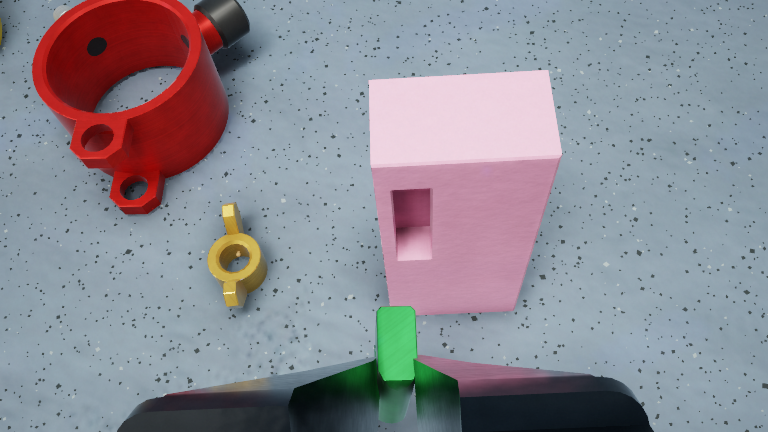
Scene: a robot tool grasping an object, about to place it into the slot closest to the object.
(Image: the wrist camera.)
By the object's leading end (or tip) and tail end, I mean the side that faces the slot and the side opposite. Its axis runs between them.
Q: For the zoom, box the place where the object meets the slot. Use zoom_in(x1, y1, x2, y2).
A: zoom_in(150, 32, 550, 432)
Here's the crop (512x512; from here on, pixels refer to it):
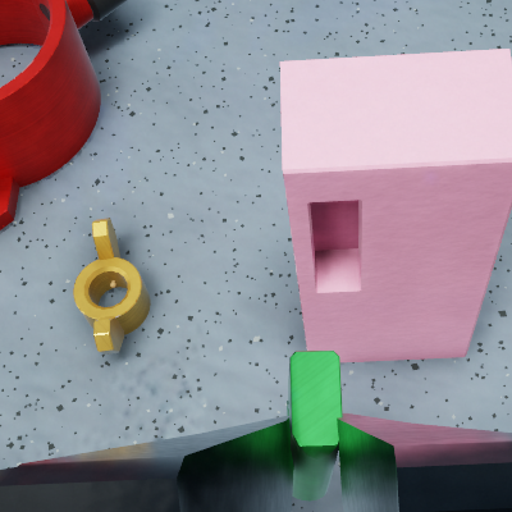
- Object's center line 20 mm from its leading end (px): x=313, y=477
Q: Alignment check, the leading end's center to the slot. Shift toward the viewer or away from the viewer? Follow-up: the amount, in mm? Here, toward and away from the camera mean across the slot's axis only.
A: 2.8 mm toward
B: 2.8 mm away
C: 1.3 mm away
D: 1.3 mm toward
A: B
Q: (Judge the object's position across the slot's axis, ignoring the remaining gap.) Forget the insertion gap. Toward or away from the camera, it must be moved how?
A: Away from the camera
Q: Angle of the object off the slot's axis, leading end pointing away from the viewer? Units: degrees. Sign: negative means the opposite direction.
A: -0.3
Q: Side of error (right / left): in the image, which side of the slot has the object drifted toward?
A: Left
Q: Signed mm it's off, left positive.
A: 7.5 mm
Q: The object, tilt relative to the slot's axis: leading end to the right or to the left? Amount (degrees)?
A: 0.0°
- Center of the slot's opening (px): x=336, y=251
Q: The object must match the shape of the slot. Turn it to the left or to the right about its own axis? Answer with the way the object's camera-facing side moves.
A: Left
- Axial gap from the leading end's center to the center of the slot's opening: 34.6 mm
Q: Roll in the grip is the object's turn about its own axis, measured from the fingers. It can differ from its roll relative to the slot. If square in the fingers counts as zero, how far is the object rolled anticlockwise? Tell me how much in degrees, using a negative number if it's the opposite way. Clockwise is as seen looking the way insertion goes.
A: -6.0
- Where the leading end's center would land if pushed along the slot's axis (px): x=305, y=247
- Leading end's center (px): x=310, y=386
